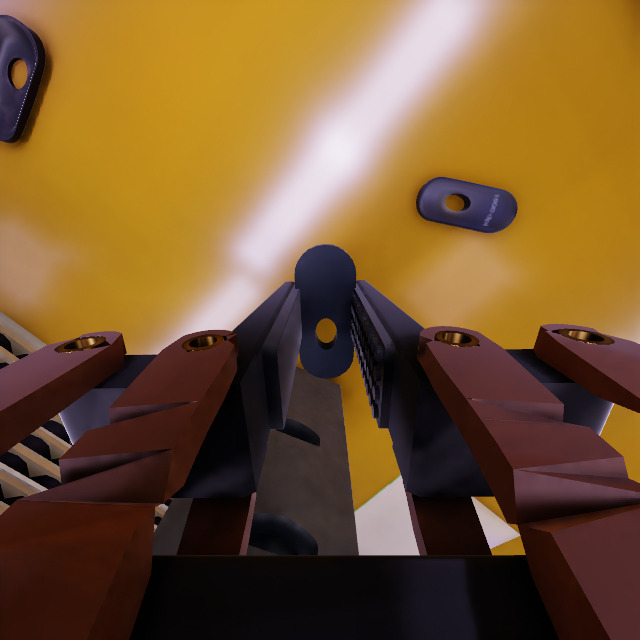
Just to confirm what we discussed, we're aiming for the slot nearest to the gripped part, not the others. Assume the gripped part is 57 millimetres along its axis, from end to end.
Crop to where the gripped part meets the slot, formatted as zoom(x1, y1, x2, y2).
zoom(220, 190, 560, 530)
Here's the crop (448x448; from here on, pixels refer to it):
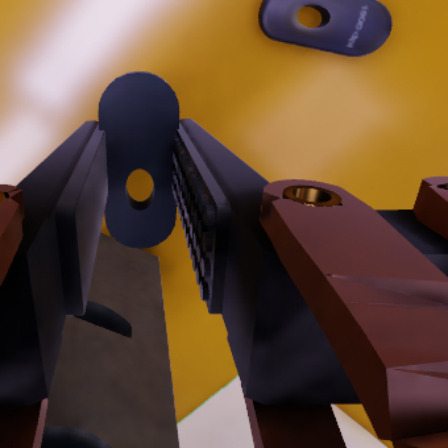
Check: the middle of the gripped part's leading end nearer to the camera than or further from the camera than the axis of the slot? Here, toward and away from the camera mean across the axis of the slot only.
Nearer
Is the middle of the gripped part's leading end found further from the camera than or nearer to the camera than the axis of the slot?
Nearer
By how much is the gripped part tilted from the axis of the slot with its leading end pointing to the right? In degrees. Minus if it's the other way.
25
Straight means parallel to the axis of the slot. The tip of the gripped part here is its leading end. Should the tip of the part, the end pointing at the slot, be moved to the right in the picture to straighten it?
No
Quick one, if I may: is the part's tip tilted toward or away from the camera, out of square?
Away
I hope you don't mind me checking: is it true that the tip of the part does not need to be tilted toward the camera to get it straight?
No
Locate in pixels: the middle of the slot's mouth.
[99, 314]
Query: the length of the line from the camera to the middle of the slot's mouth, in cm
13.9 cm
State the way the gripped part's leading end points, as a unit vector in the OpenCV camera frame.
[0.02, 0.93, 0.36]
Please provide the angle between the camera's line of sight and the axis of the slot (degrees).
50 degrees
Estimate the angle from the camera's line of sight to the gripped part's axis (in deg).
56 degrees
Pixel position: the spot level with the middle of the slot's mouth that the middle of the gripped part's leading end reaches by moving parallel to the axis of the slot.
[99, 319]
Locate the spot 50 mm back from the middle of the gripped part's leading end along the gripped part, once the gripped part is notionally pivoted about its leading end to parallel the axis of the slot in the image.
[213, 111]
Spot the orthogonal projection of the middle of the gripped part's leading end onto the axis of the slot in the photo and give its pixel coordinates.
[139, 240]
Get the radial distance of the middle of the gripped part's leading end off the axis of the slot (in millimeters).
2.2 mm
